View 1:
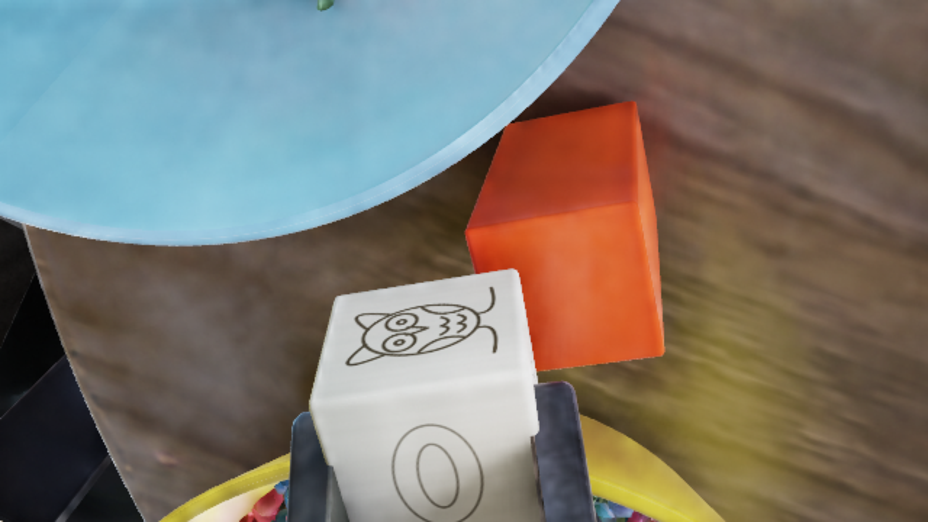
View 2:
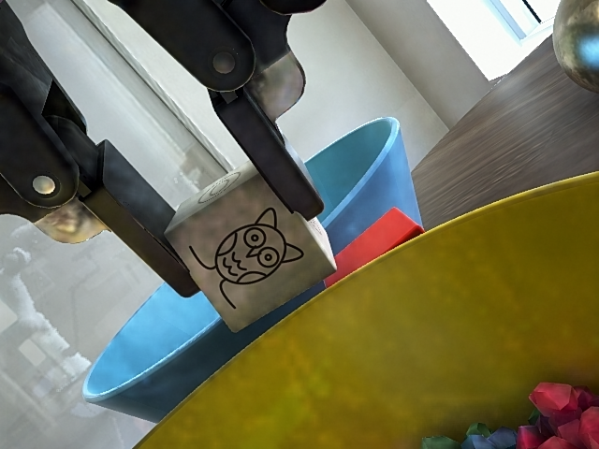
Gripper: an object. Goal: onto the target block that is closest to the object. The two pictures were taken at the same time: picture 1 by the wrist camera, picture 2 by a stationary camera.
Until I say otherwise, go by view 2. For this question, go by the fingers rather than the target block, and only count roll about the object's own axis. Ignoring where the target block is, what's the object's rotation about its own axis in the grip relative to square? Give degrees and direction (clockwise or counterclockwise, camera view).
1.7° counterclockwise
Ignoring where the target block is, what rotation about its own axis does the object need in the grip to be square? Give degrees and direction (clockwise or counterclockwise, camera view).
1.7° clockwise
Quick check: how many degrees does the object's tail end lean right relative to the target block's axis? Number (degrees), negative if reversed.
7.9
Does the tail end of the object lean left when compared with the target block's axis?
no
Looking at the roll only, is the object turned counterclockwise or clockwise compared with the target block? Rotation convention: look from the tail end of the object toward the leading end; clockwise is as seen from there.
clockwise
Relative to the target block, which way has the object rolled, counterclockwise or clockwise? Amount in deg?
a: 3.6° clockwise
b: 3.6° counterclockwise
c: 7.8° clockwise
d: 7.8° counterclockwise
a
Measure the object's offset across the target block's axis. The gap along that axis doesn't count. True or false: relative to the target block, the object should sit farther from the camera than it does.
True
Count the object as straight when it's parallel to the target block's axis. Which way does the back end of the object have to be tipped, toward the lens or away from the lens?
Away from the lens
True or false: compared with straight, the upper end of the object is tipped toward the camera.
True
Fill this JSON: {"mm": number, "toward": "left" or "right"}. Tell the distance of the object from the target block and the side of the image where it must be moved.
{"mm": 21, "toward": "right"}
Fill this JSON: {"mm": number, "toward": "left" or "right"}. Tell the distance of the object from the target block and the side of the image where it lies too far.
{"mm": 21, "toward": "left"}
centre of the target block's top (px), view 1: (565, 295)
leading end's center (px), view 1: (442, 357)
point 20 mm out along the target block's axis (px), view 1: (556, 357)
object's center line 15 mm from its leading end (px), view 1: (440, 412)
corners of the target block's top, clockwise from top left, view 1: (461, 230), (638, 201), (666, 358), (500, 379)
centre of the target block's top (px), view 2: (363, 248)
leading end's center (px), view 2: (284, 281)
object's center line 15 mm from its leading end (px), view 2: (252, 234)
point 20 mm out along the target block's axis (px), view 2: (314, 192)
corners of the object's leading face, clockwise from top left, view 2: (239, 288), (328, 234), (339, 271), (233, 335)
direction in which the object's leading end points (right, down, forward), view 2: [0.54, 0.80, 0.26]
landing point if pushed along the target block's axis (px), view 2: (305, 304)
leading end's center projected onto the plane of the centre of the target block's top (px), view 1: (451, 332)
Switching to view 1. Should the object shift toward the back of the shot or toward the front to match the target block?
Toward the front
